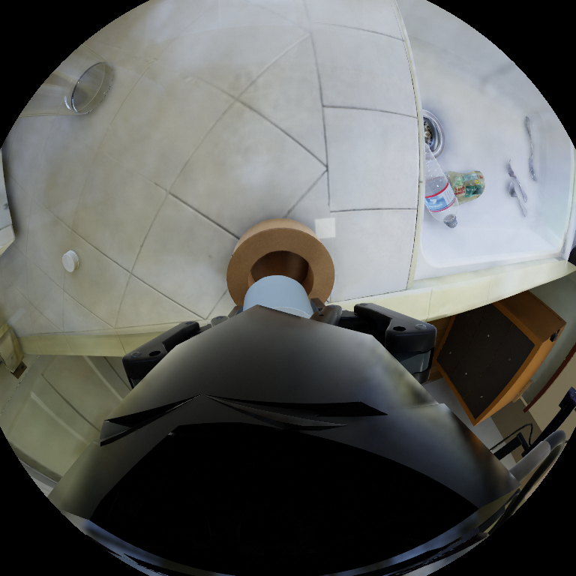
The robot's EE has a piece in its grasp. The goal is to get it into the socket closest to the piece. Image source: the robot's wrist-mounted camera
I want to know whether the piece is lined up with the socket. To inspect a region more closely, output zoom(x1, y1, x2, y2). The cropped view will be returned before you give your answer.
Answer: zoom(200, 230, 330, 360)
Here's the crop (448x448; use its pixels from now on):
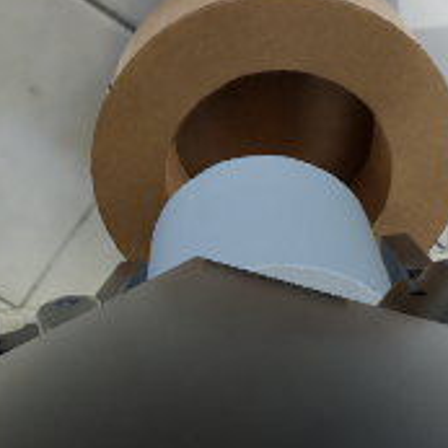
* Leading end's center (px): [262, 255]
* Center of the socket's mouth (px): [280, 178]
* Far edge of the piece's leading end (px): [271, 341]
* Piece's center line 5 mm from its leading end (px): [263, 266]
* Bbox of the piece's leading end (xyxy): [151, 155, 372, 341]
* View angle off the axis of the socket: 28°
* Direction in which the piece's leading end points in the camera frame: [-0.11, -0.47, 0.87]
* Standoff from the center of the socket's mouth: 9.9 mm
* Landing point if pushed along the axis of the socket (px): [260, 234]
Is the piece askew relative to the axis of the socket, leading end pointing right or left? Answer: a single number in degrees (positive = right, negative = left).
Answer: -1
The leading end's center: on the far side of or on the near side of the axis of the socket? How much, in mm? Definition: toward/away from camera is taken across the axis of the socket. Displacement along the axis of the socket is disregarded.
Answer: 16.5 mm to the far side
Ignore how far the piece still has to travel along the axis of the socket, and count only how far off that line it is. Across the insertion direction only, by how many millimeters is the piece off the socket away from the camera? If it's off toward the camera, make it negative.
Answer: +16.5 mm
